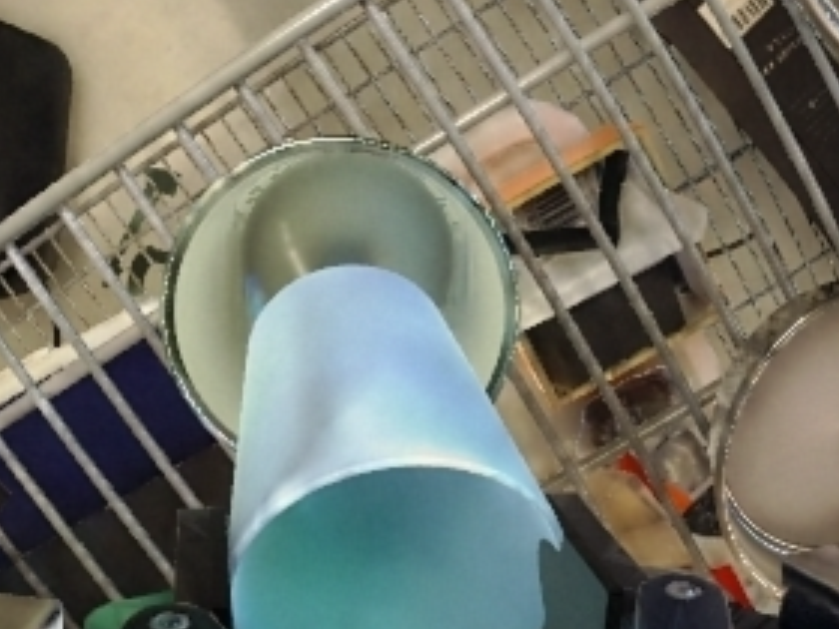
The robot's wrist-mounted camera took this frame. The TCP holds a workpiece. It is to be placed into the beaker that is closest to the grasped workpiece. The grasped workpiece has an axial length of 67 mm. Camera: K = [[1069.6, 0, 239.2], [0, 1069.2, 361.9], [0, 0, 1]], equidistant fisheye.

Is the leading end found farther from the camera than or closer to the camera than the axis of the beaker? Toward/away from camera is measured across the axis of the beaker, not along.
Farther

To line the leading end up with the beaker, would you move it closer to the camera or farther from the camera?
Closer

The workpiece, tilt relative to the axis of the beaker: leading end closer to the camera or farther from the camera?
Closer

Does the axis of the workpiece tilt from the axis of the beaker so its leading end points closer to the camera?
Yes

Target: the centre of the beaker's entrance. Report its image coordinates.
[338, 318]

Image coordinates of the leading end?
[347, 350]

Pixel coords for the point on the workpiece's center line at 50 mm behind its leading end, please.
[383, 517]

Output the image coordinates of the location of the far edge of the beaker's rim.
[320, 479]

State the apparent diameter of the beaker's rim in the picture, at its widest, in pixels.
347 px

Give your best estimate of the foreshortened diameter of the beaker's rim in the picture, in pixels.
334 px

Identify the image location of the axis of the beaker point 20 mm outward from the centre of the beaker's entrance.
[334, 346]

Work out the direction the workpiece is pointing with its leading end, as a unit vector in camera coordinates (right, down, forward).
[-0.04, -0.54, 0.84]

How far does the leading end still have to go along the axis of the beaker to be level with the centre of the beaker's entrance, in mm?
Unclear from nearly end-on: about 0 to 14 mm. A look from the side would settle it.

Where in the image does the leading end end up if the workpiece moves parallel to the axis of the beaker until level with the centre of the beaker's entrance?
[348, 339]
